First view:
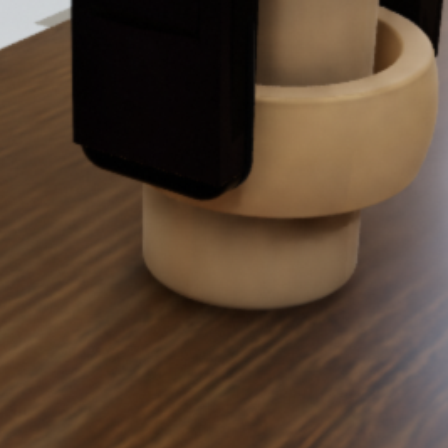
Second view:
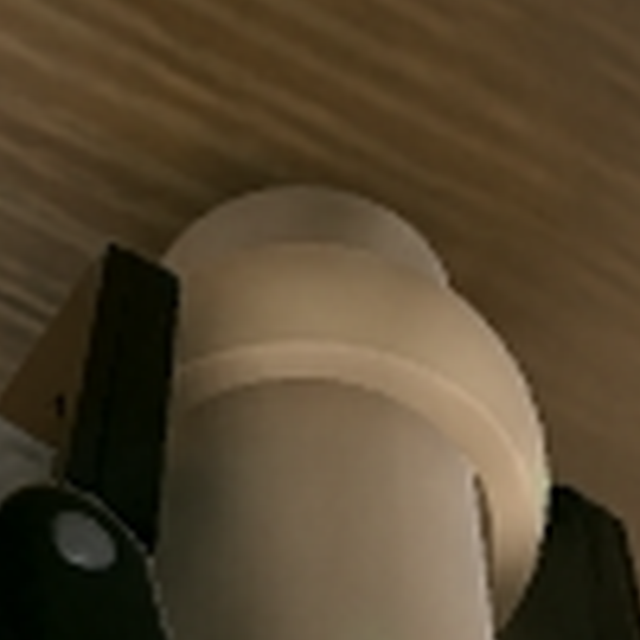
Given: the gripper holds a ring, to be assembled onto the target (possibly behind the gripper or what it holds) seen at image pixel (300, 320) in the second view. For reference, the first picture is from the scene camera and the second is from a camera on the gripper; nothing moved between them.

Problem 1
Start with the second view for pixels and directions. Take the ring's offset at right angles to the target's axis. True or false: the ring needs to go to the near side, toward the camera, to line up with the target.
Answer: True
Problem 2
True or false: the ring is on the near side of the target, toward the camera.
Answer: False
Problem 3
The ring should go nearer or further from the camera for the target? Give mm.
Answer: Nearer, 2 mm.
